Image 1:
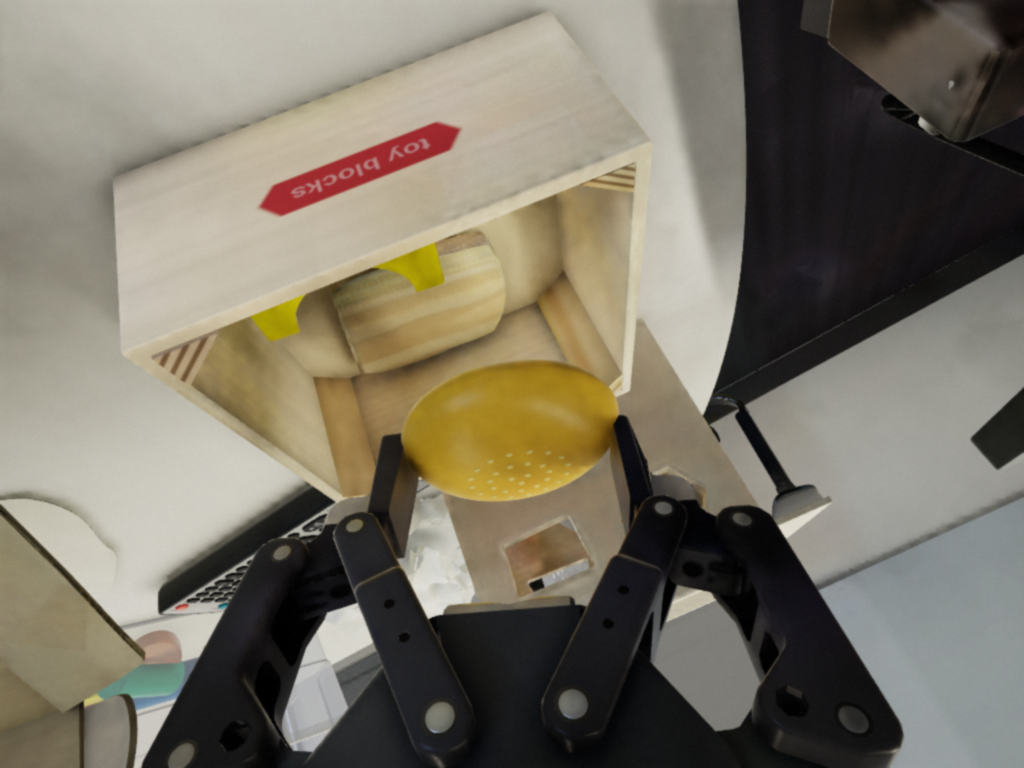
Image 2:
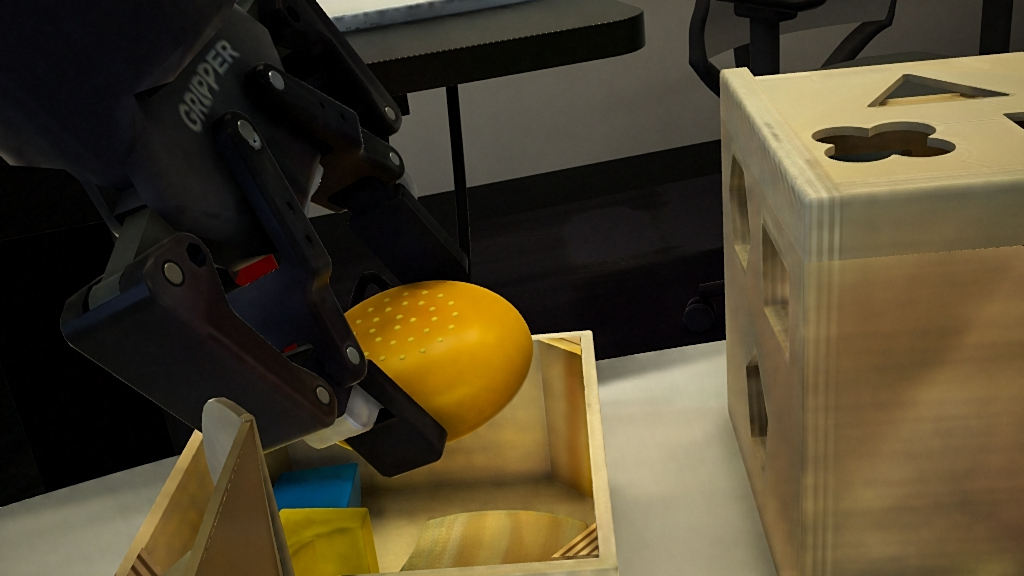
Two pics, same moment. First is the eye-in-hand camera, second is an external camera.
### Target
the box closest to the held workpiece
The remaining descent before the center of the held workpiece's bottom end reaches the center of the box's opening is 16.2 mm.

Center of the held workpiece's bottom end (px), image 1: (509, 421)
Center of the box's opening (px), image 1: (456, 378)
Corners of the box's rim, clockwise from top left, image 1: (147, 356), (636, 161), (622, 390), (352, 503)
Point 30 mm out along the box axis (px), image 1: (487, 457)
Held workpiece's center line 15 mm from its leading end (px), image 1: (516, 460)
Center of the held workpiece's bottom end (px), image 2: (421, 376)
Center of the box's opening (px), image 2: (387, 442)
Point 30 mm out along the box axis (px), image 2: (372, 355)
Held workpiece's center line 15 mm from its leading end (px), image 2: (408, 338)
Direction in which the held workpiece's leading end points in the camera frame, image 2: [0.20, 0.80, 0.57]
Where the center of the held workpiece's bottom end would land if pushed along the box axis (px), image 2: (428, 421)
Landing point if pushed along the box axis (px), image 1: (492, 382)

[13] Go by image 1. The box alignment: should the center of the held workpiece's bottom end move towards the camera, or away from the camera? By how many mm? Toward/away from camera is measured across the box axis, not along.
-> 12 mm towards

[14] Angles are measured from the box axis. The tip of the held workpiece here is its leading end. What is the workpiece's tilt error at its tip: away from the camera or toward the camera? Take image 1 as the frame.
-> The tip is off by 6° away from the camera.

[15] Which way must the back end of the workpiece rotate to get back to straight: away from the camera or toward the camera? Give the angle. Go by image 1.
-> Away from the camera, 6°

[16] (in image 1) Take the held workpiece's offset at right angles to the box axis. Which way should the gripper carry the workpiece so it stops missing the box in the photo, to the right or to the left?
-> It should carry it to the left.

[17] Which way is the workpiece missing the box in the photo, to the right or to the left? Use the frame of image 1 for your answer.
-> It's missing it to the right.

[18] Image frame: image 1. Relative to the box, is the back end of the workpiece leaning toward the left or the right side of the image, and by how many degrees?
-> Toward the left side, 11 degrees

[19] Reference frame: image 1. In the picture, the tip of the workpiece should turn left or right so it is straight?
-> left

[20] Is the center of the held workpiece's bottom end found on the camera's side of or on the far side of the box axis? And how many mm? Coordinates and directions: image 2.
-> 8 mm to the far side

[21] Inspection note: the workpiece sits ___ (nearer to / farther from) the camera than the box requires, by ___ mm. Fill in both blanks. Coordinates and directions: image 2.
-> Farther from, 8 mm
